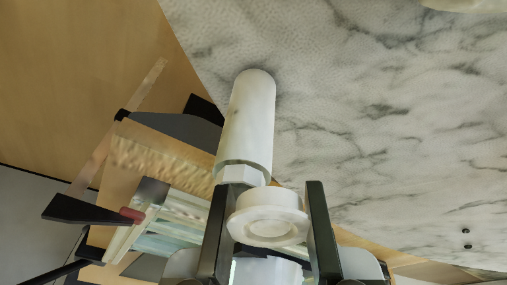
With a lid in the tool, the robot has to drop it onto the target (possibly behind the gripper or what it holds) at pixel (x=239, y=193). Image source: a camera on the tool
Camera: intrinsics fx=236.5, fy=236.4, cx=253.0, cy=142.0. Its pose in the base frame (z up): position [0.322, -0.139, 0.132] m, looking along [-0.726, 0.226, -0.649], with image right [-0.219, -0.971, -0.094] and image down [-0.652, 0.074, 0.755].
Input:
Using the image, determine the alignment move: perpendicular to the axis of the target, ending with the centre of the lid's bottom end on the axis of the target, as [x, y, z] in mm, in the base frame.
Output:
[2.4, 13.4, 0.0]

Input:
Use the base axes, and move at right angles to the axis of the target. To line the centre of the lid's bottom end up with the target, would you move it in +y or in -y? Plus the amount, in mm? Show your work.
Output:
Move right ≈ -13.6 mm, along [-0.26, -0.96, 0.00]
Move away from the camera ≈ 1.2 mm, along [-0.96, 0.26, 0.00]
y: -13.6 × -0.96 + 1.2 × 0.26 = 13.4 mm
Final answer: +y, 13.4 mm

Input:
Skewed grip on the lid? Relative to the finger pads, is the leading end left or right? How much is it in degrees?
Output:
0°

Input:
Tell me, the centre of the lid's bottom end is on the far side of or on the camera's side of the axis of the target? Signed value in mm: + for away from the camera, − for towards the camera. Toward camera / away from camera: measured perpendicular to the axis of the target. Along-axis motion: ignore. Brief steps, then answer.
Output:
Leading end at (269, 203), target at (239, 193)
Gap along the axis ≈ 3.8 mm
Pushed straight on, it lands at (269, 195)
Its miss has a component of 1.3 px towards the camera
Scale that way ≈ 1.08 px/mm
Offset = 1.3 / 1.08 = 1.2 mm
Final answer: -1.2

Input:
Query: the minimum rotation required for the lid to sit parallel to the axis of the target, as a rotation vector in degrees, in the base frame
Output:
[-4, -2, 0]

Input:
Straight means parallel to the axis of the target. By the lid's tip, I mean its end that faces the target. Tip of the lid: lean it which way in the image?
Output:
Right

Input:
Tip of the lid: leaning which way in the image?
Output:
Left

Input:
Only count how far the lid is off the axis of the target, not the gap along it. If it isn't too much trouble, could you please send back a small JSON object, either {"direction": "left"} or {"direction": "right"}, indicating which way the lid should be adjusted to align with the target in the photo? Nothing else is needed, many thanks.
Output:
{"direction": "left"}

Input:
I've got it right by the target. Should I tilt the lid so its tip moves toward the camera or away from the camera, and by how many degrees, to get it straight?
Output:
Tip toward the camera, 3°

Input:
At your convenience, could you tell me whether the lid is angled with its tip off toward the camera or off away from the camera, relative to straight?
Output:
Away

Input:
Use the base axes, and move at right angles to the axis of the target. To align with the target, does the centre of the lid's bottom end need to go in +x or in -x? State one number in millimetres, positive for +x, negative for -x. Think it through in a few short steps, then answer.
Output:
Move right ≈ -13.6 mm, along [-0.26, -0.96, 0.00]
Move away from the camera ≈ 1.2 mm, along [-0.96, 0.26, 0.00]
x: -13.6 × -0.26 + 1.2 × -0.96 = 2.4 mm
Final answer: +2.4

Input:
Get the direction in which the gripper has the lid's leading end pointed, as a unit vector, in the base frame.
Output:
[-0.04, 0.07, -1.00]
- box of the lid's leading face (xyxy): [236, 185, 302, 219]
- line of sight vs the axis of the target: 62°
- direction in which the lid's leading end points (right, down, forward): [0.03, -0.72, 0.69]
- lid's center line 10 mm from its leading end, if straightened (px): (267, 226)
